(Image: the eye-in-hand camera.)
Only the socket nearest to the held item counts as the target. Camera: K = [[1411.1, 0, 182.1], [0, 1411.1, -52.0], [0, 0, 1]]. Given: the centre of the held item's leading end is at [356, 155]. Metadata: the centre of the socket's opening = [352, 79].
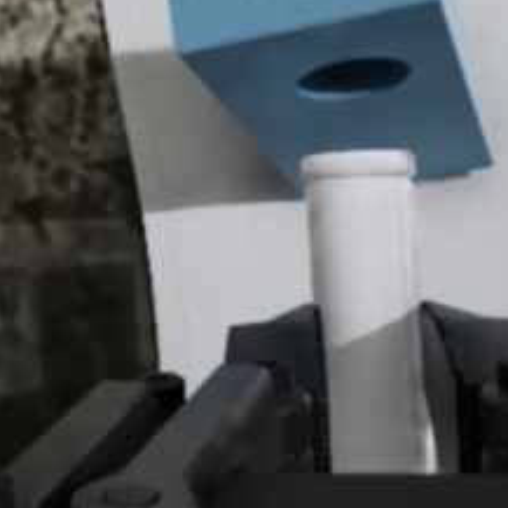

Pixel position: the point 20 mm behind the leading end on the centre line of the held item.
[365, 281]

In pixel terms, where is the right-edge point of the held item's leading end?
[413, 152]

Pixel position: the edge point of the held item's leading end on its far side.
[358, 159]

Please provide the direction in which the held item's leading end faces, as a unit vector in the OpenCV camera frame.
[-0.04, -0.97, 0.23]

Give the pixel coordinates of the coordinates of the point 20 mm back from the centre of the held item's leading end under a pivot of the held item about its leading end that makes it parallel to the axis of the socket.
[378, 278]

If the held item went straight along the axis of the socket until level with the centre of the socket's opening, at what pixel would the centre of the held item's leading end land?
[343, 80]

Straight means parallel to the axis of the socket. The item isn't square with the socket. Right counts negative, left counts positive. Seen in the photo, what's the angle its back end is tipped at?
6°

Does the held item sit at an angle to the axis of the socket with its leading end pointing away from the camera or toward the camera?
Toward

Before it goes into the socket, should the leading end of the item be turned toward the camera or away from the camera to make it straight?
away
